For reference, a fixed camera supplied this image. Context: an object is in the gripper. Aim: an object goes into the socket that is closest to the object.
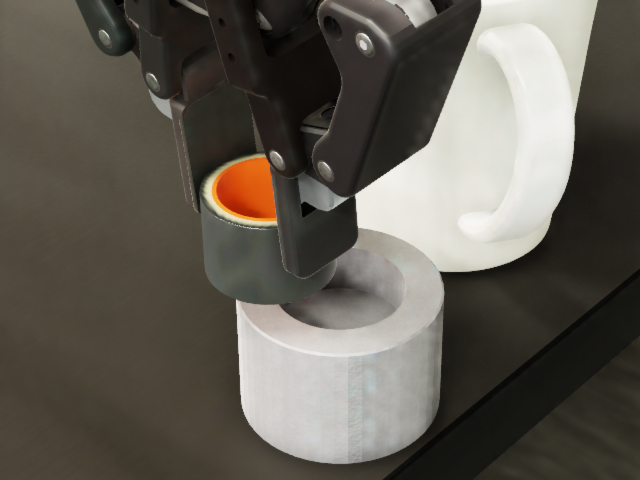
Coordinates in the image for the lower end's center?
(270, 264)
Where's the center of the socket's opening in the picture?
(339, 287)
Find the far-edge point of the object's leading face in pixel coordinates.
(271, 225)
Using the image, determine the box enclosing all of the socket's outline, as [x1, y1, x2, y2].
[273, 247, 406, 329]
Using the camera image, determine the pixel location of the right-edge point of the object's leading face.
(337, 262)
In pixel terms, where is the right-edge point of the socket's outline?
(406, 285)
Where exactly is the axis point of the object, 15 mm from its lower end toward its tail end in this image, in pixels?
(269, 219)
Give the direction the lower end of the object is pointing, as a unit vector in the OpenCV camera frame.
[0.02, 0.80, 0.60]
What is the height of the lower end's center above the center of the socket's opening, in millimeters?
12.3 mm
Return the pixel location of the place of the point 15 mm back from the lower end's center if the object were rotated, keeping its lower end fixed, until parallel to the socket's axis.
(269, 219)
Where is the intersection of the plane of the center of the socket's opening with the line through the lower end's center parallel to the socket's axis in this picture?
(272, 299)
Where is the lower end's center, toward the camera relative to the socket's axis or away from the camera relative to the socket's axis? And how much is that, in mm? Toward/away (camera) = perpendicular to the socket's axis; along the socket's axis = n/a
Toward, 4.9 mm
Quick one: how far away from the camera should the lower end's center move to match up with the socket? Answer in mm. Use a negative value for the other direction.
4.9
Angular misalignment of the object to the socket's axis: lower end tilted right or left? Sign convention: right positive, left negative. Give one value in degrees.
0
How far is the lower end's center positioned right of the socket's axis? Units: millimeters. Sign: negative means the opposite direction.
-18.9
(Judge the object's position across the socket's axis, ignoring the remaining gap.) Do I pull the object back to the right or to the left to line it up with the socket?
right
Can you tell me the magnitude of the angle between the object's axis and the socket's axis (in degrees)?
0°
